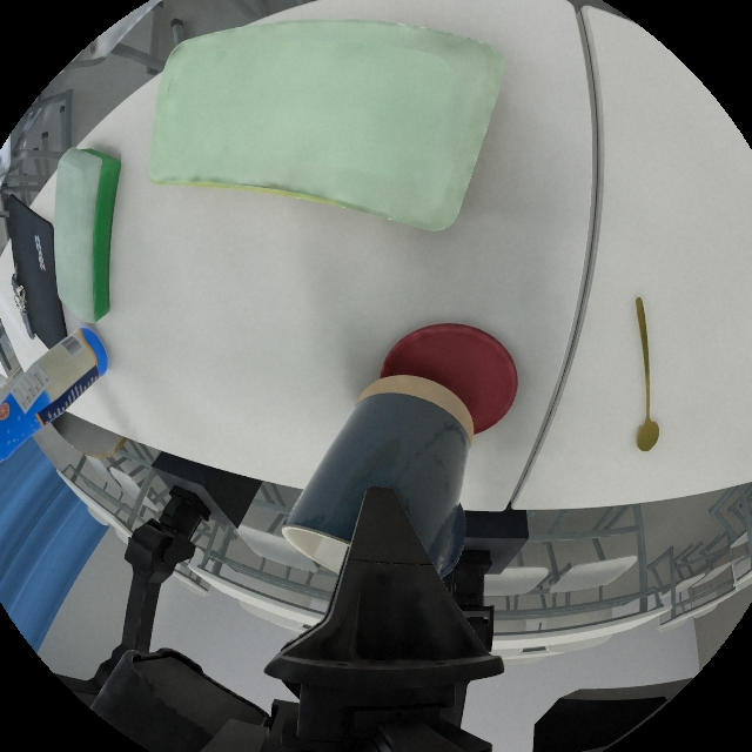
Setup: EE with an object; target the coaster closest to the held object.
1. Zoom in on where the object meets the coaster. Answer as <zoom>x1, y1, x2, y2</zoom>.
<zoom>310, 210, 600, 500</zoom>
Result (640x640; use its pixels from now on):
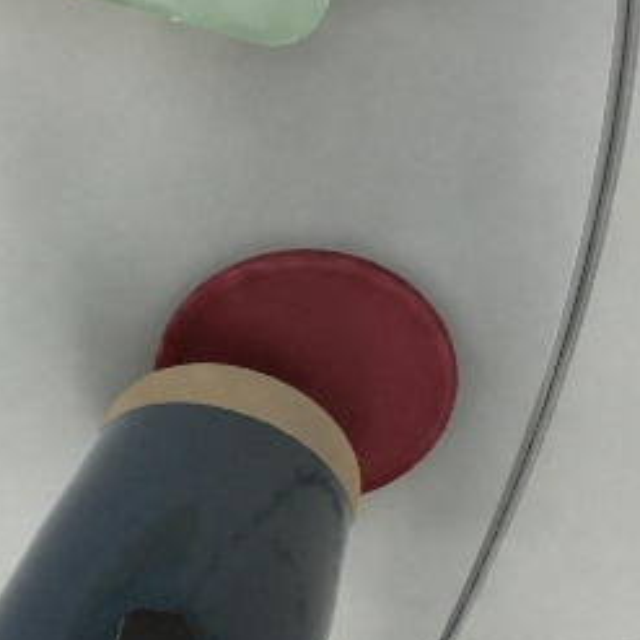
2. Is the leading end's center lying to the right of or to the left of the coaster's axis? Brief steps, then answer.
Leading end at (233, 460), coaster at (305, 397)
Gap along the axis ≈ 9.3 mm
Pushed straight on, it lands at (236, 439)
Its miss has a component of 65.1 px to the left
Scale that way ≈ 3.33 px/mm
Offset = 65.1 / 3.33 = 19.5 mm
Final answer: left
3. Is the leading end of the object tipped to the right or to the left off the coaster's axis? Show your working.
Leading end at (233, 460)
50 mm back along its center line: (178, 598)
If it were straight, that would be at (210, 596)
The difference has a component of 33.3 px to the left
At about 4.01 px/mm, that's 33.3 / 4.01 = 8.3 mm
Its rear end leans asin(8.3 / 50) = 10° that way, so its leading end points to the right
Final answer: right
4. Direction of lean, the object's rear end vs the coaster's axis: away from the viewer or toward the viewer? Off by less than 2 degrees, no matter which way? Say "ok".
away
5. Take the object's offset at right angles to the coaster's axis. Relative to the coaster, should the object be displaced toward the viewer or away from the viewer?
Toward the viewer
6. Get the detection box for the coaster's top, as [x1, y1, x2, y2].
[152, 254, 459, 504]
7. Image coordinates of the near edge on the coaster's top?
(320, 254)
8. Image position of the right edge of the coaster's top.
(455, 408)
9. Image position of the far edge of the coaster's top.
(290, 504)
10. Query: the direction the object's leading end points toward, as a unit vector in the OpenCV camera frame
[0.36, -0.60, 0.71]
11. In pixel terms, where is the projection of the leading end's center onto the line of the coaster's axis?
(305, 417)
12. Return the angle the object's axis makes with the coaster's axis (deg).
10
